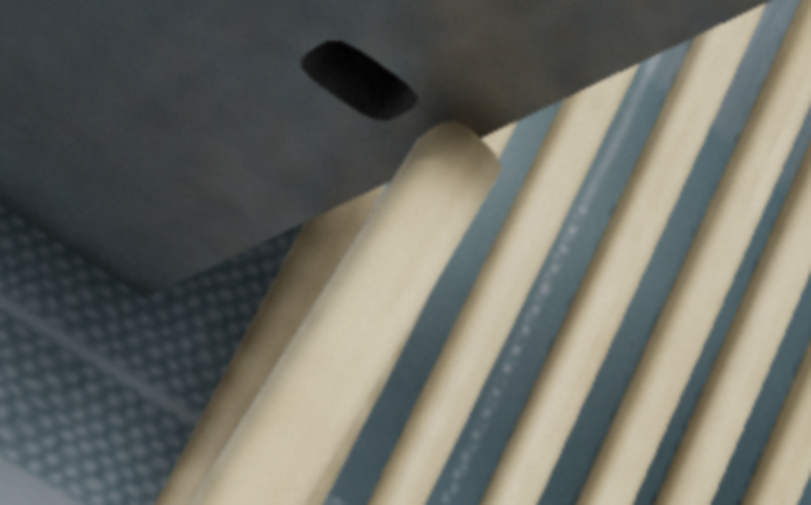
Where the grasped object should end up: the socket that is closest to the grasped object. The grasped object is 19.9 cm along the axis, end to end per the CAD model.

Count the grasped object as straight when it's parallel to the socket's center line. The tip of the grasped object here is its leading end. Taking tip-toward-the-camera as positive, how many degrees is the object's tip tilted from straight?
-15 degrees
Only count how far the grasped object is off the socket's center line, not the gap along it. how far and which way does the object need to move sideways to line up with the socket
8.7 mm left
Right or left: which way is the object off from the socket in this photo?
It's off to the right.
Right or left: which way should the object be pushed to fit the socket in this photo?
It should be pushed to the left.
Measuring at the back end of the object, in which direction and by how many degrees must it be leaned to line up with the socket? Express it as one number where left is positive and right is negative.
-4°
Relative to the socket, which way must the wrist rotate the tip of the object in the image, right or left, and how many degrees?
Left, 4 degrees
